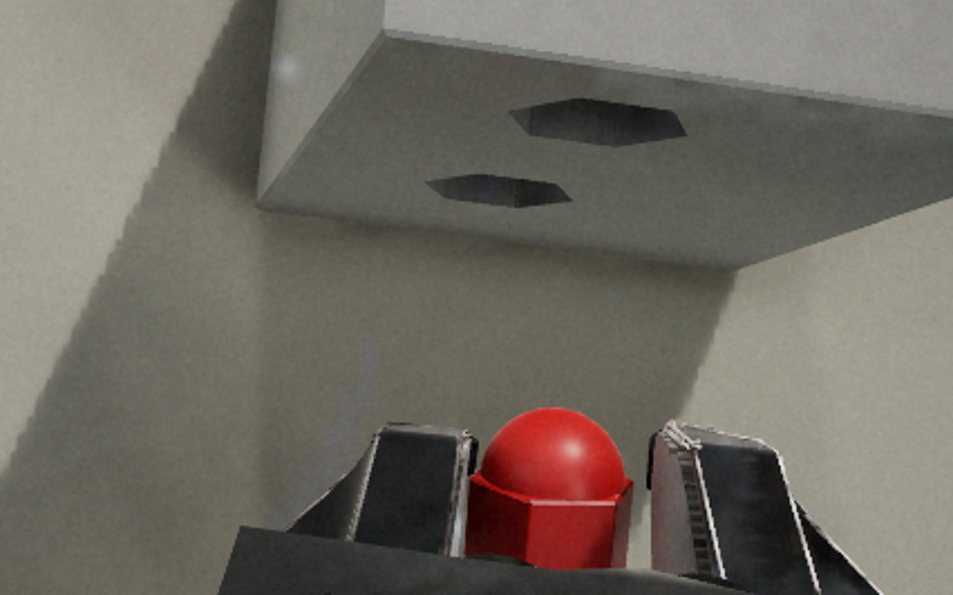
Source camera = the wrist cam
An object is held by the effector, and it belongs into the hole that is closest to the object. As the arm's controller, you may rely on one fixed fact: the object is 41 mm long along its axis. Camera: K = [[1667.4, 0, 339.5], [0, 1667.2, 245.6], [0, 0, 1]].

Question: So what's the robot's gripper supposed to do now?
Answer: Tilt the object's tail end 18.9 degrees toward the camera, pivoting on its leading end. Move the object 2 mm right and 10 mm away from the camera. Then push it straight in.
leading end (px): [558, 410]
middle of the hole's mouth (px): [598, 123]
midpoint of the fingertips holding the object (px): [552, 434]
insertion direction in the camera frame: [0.09, -0.98, 0.17]
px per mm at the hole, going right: 9.9

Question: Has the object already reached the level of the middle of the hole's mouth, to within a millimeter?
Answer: no
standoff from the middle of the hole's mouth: 30 mm
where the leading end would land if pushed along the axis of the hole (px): [581, 97]
